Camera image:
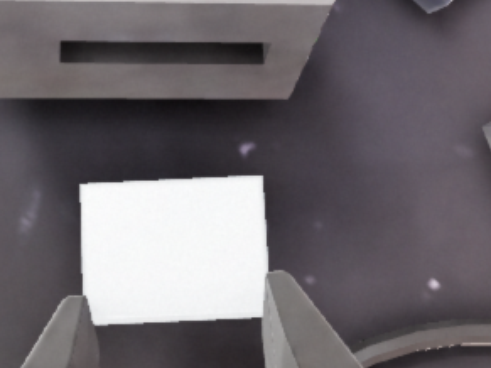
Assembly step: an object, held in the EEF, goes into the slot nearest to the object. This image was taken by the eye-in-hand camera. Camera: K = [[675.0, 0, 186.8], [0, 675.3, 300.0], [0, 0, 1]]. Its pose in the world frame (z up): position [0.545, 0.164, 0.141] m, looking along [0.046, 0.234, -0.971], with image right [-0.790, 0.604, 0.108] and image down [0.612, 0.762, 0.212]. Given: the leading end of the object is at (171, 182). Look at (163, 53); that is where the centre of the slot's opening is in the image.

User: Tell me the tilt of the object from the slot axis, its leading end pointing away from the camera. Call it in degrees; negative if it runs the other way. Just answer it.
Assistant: -2
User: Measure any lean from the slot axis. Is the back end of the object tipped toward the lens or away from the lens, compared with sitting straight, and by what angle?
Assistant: Away from the lens, 2°
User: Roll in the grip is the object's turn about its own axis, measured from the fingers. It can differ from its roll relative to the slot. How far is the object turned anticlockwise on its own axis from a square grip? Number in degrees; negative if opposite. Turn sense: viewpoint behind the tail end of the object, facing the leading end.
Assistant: 0
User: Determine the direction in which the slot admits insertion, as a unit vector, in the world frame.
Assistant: [-0.57, -0.73, -0.39]
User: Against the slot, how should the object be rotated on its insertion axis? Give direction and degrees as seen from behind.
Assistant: Clockwise 5°
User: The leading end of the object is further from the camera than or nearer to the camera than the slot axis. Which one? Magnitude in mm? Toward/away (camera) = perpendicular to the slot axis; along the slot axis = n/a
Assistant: Further, 6.8 mm
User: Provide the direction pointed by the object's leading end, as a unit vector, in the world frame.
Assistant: [-0.56, -0.75, -0.35]
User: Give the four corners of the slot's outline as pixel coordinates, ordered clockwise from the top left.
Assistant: (55, 40), (271, 42), (263, 64), (59, 63)
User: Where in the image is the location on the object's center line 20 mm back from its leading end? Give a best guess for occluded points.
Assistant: (177, 312)
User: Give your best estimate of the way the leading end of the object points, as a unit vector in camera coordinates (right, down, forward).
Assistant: [-0.05, -0.99, 0.14]
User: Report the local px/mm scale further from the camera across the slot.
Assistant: 3.7
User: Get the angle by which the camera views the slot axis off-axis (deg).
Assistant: 60°
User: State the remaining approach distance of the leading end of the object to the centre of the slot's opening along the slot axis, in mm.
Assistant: 17.5 mm
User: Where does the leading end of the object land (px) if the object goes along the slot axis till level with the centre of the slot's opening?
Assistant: (168, 76)
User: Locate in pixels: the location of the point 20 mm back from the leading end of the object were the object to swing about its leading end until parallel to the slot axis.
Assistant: (175, 311)
